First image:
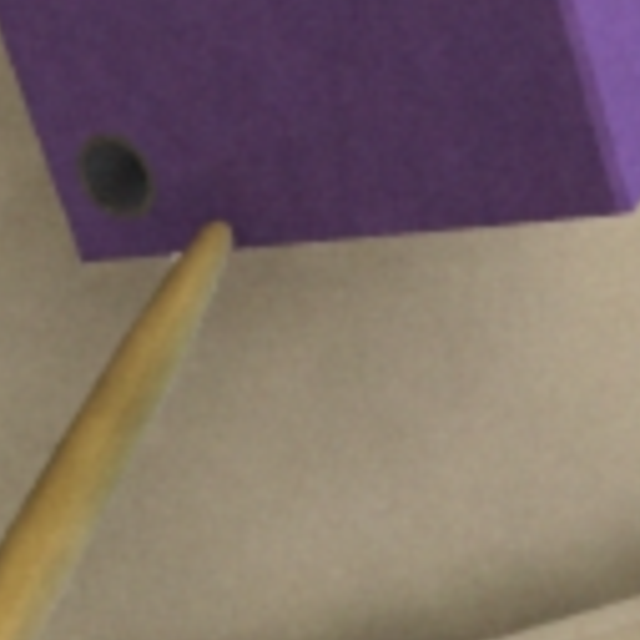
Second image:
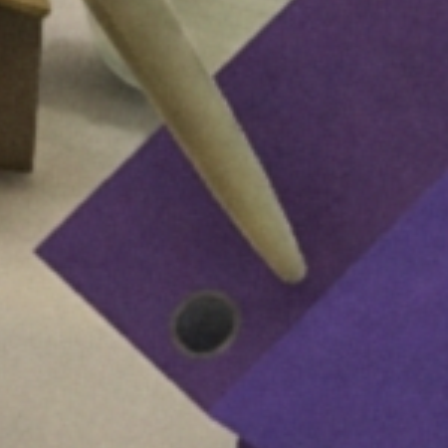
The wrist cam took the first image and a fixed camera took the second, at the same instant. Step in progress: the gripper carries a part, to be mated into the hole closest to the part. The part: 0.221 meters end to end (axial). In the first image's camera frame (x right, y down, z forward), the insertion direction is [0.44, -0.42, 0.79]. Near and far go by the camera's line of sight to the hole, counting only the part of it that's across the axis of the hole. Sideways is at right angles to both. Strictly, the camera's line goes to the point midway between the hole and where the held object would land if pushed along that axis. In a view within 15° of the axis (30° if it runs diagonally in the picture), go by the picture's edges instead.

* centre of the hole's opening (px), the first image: [116, 176]
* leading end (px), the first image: [220, 231]
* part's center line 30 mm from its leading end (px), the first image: [64, 508]
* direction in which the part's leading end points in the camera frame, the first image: [0.27, -0.53, 0.80]
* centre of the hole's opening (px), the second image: [204, 324]
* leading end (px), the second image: [293, 273]
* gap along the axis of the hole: 2 mm
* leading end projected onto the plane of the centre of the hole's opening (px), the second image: [304, 282]
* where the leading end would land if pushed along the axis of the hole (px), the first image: [233, 219]

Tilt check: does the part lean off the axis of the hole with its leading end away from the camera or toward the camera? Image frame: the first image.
away

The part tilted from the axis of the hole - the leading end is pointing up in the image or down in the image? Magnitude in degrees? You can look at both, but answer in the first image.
up, 11 degrees

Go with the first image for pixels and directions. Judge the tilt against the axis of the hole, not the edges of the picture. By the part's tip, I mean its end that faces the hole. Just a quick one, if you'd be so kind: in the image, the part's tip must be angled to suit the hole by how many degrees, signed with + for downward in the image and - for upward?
+11°

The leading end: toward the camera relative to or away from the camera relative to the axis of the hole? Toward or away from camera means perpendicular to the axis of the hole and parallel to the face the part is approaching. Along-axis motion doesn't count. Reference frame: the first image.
toward

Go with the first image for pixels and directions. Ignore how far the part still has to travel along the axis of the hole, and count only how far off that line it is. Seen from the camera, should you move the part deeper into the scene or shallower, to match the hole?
Deeper

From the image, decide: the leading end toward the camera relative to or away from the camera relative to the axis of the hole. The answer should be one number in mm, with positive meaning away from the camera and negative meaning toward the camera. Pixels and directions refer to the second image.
-4

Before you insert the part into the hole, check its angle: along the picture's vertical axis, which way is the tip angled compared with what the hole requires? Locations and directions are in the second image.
Down

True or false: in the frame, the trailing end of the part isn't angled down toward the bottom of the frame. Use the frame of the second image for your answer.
True
